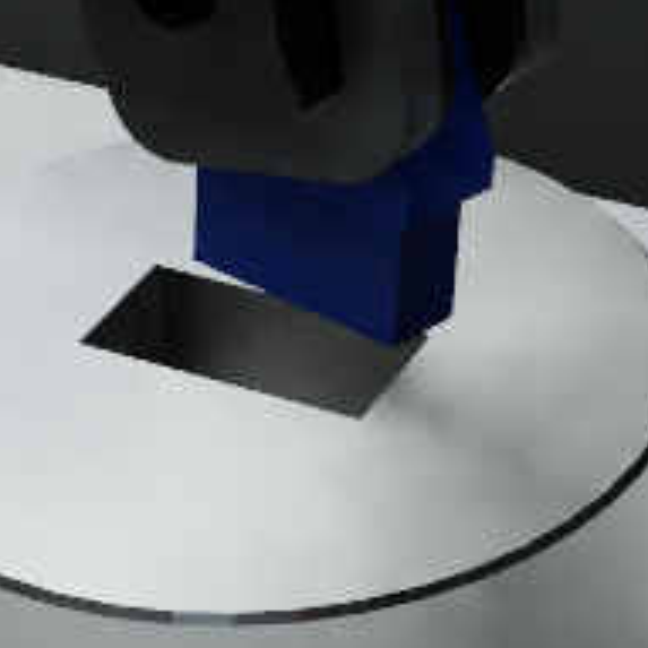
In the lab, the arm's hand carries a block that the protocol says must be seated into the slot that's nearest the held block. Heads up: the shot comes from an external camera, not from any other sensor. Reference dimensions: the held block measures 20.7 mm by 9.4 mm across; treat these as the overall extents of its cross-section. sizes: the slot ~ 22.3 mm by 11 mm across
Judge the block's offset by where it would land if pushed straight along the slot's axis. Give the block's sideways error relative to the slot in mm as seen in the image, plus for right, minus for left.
+4.9 mm

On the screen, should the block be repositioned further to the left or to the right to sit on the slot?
It should be repositioned further to the left.

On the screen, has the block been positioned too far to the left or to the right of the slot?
It has been positioned too far to the right.

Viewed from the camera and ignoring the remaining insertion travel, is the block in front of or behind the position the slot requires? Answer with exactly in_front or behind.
in_front

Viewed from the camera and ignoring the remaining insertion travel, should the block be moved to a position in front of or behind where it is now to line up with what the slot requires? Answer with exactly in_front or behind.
behind

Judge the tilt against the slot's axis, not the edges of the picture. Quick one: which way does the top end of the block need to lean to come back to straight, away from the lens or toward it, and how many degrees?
Toward the lens, 6°

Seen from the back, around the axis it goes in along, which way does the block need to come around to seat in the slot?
Counterclockwise

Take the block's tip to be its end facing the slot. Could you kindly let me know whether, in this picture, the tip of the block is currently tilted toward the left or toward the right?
The tip is tilted toward the left.
